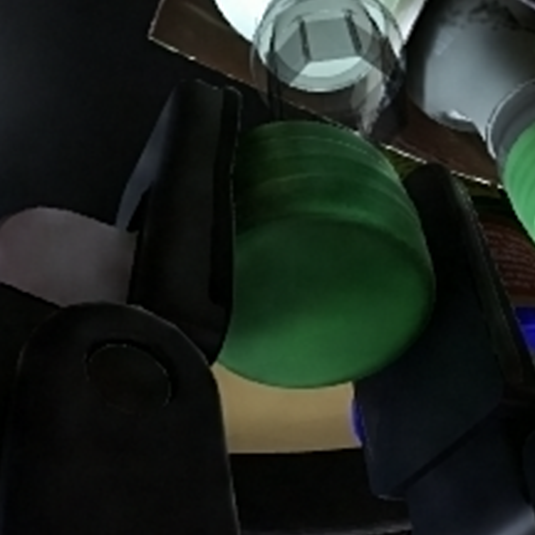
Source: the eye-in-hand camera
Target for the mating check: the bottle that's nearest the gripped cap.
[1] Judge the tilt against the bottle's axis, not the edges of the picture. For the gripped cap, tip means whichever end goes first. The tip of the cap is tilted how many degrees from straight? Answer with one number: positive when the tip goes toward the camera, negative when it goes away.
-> -4°

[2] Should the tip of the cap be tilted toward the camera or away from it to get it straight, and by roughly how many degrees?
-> Toward the camera, 4°

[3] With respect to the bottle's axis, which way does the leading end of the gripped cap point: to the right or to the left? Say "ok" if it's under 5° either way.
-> ok

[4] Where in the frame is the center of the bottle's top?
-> [339, 111]

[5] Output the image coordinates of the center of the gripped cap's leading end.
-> [294, 210]

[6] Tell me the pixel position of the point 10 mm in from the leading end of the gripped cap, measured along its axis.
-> [304, 265]

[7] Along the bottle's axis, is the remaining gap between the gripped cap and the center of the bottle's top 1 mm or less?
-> No

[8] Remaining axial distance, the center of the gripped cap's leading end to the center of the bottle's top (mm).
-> 21.1 mm

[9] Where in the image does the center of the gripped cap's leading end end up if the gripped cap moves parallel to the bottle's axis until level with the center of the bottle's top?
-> [285, 116]
